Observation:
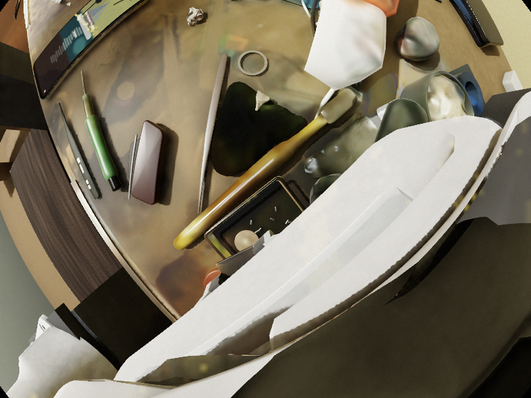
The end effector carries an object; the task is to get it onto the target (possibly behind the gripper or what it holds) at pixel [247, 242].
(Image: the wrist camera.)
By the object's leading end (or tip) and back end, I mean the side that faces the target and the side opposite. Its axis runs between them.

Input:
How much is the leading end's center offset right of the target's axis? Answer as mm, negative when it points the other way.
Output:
-3
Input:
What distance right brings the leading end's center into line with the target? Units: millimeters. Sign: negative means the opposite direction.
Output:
+3
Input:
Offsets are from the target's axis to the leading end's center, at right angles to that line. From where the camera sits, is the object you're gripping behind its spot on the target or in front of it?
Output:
Behind
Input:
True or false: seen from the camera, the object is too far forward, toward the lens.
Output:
False
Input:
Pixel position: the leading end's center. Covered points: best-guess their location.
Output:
(241, 262)
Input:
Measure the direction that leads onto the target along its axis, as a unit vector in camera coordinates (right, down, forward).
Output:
[-0.05, -0.15, 0.99]
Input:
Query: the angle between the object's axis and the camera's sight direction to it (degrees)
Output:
25°
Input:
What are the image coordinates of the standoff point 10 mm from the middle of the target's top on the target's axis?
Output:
(246, 246)
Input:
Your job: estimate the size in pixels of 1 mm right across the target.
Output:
1.3
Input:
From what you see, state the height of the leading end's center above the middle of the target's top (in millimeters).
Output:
33 mm
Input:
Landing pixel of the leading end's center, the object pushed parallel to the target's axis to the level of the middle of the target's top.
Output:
(243, 245)
